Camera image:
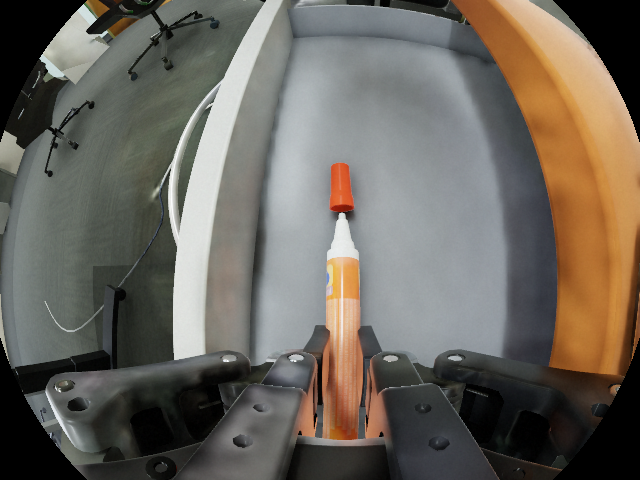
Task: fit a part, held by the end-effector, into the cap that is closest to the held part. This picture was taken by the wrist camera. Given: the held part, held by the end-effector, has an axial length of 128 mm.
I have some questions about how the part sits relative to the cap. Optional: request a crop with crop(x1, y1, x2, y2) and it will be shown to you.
crop(270, 180, 370, 280)
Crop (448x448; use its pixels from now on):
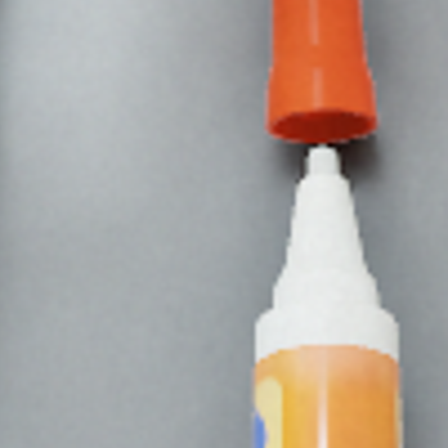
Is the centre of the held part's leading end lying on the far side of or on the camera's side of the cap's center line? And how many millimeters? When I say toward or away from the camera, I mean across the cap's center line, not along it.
4.4 mm to the camera's side
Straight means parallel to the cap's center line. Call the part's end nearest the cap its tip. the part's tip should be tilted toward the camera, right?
yes
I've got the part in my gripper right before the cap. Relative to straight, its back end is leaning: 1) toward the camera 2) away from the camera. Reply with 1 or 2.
1
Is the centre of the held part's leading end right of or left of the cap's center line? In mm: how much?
0.0 mm
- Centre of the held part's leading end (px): (322, 150)
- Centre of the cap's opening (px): (322, 127)
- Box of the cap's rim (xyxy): [273, 111, 371, 141]
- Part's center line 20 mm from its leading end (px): (325, 299)
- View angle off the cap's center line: 73 degrees
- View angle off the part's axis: 58 degrees
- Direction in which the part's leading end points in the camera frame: [0.03, -0.90, 0.44]
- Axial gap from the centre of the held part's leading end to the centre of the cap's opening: 4.4 mm
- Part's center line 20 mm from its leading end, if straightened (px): (328, 312)
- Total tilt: 16 degrees
